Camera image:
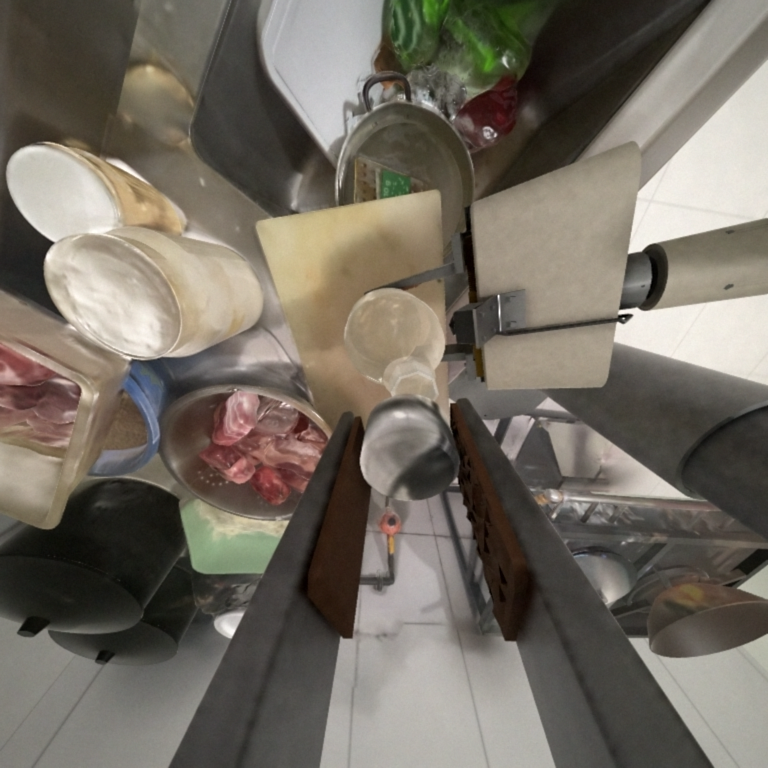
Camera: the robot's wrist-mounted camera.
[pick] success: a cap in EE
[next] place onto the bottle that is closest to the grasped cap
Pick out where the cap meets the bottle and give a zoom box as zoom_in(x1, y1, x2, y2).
zoom_in(320, 310, 520, 510)
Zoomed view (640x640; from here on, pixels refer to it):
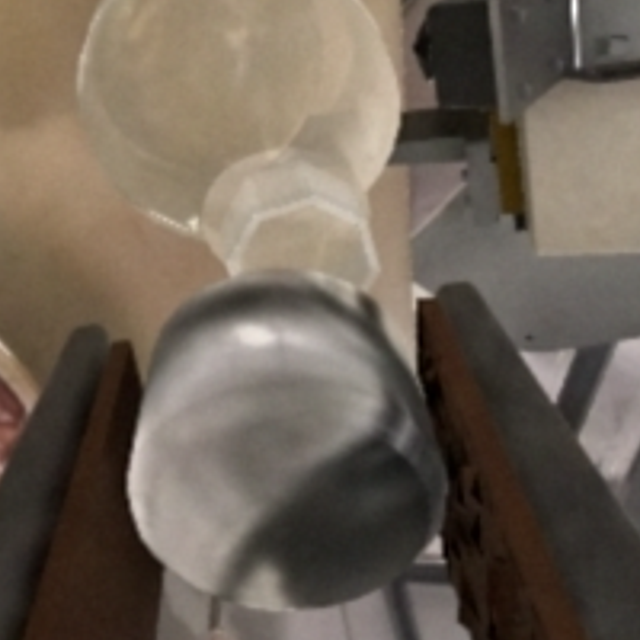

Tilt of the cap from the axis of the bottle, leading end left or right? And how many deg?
6° right

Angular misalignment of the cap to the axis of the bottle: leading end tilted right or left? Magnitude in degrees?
6° right

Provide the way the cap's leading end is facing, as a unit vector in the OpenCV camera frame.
[0.05, -0.49, 0.87]

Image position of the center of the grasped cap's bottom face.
(279, 379)

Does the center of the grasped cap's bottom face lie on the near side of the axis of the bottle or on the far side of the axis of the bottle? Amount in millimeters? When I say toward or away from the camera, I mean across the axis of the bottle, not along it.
6.0 mm to the near side

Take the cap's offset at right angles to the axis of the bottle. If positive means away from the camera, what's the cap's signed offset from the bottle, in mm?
-6.0 mm

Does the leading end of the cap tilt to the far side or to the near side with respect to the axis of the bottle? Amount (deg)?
3° to the near side

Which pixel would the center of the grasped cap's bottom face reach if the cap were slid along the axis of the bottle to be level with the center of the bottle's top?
(252, 246)

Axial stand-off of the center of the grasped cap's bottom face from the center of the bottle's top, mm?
34.9 mm

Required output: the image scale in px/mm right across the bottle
6.3

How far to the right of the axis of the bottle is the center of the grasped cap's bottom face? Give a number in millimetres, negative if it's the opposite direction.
-7.0

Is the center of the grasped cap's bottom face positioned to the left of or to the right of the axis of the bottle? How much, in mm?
7.0 mm left

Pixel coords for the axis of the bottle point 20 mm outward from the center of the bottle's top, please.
(326, 336)
